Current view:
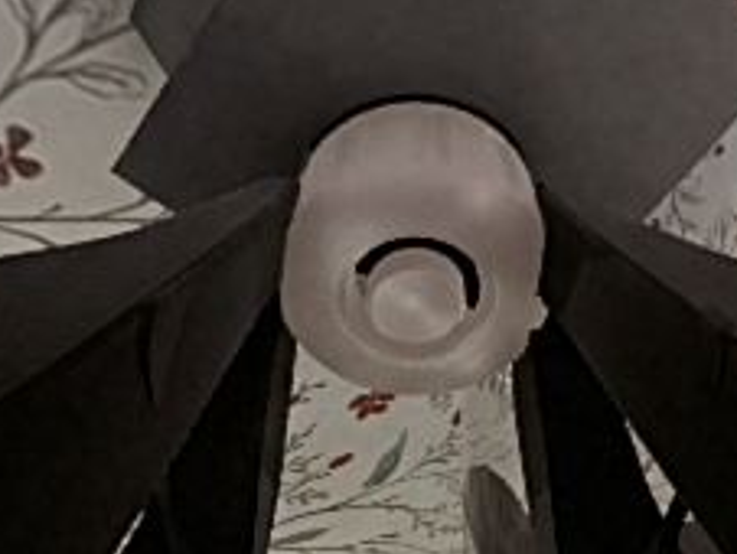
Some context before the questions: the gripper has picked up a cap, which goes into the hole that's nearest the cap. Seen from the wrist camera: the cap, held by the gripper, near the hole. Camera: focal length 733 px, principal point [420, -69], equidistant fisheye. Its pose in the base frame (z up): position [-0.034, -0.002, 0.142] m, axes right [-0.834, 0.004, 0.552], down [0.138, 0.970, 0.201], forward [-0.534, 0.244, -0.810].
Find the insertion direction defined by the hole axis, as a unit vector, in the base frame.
[-0.54, 0.00, -0.84]

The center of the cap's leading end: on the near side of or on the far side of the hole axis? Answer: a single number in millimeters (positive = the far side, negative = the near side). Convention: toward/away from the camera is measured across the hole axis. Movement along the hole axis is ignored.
0.1

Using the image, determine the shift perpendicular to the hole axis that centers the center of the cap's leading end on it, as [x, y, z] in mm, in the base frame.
[0.1, -0.1, 0.0]

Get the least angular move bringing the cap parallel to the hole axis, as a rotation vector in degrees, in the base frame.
[-9, 0, 6]

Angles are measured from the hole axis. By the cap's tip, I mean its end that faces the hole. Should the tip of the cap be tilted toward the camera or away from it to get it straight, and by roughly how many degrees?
Toward the camera, 10.5°

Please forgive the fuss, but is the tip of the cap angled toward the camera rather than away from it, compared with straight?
No

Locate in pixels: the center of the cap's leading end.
[415, 213]

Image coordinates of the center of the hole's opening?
[414, 197]

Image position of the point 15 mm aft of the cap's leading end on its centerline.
[415, 276]

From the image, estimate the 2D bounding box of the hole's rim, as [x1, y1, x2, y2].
[297, 94, 531, 283]

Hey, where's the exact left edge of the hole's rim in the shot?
[297, 196]

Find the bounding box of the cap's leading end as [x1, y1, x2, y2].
[297, 102, 533, 309]

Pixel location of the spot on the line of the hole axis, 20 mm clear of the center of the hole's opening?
[416, 307]

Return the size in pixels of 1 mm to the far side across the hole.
6.6

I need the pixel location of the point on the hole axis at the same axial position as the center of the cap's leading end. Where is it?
[414, 212]

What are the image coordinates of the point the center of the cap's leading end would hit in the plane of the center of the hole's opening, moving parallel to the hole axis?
[415, 198]

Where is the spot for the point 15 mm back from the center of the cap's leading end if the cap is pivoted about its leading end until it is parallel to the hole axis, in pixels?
[416, 297]
